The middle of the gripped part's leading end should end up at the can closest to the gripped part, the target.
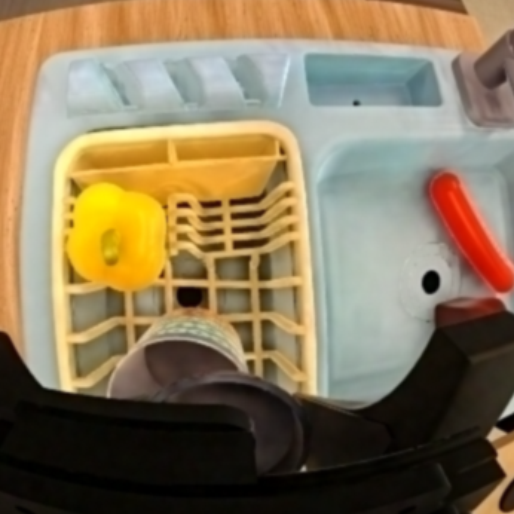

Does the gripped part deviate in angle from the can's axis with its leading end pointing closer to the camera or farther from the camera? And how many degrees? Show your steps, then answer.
If it were straight, the gripped part would be seen about 29° from end-on
It's seen about 34° from end-on
Its back end leans 34 - 29 = 5° farther from the camera, so its leading end points closer to the camera
So: 5 degrees closer
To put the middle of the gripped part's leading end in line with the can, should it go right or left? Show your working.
Leading end at (221,433), can at (180,405)
Gap along the axis ≈ 10.4 mm
Pushed straight in, it lands at (221,421)
Its miss has a component of 42.5 px right
Scale that way ≈ 2.42 px/mm
Offset = 42.5 / 2.42 = 17.6 mm
So: left
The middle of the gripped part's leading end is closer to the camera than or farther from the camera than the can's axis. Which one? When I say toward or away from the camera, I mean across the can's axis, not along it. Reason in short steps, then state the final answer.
Leading end at (221,433), can at (180,405)
Gap along the axis ≈ 10.4 mm
Pushed straight in, it lands at (221,421)
Its miss has a component of 13.3 px farther from the camera
Scale that way ≈ 2.01 px/mm
Offset = 13.3 / 2.01 = 6.6 mm
So: farther
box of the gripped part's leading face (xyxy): [146, 369, 295, 483]
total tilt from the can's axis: 5 degrees
